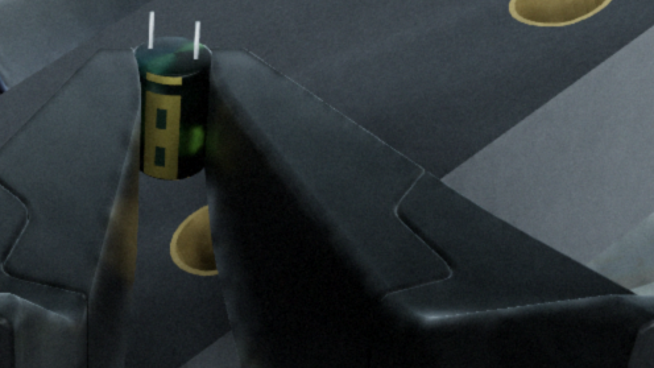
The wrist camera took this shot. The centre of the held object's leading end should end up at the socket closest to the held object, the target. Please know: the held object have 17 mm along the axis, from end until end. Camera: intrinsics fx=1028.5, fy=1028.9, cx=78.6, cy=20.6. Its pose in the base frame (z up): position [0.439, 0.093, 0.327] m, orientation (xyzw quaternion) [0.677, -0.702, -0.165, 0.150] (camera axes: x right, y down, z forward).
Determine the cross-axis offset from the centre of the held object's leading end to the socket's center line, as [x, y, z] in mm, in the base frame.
[0.3, -0.6, -5.5]
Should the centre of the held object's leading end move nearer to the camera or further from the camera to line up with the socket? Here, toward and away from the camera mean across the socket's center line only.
Further
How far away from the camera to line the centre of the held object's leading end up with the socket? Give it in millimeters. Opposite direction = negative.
5.3
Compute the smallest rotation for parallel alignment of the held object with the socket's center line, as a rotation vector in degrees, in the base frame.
[0, 1, 24]
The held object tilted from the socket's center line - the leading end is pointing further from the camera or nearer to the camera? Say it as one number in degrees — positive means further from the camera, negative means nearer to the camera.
5.3
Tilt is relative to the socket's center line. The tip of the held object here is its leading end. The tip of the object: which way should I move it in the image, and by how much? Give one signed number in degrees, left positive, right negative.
-23.3°
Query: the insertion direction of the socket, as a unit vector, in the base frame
[-0.93, -0.37, 0.00]
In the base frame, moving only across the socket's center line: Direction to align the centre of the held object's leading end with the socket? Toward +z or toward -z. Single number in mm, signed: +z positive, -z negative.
-5.5
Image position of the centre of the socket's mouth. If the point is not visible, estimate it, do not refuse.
x=220, y=235
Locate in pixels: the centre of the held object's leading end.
x=168, y=160
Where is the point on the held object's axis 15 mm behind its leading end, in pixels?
x=173, y=38
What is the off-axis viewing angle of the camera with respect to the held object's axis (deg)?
55.7°
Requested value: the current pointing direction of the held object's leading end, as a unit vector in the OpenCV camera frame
[0.00, 0.89, 0.45]
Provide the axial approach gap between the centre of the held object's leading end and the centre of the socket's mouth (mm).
15.7 mm
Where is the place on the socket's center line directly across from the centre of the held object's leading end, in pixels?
x=170, y=131
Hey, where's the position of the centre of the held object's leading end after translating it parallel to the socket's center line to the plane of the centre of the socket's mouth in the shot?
x=219, y=266
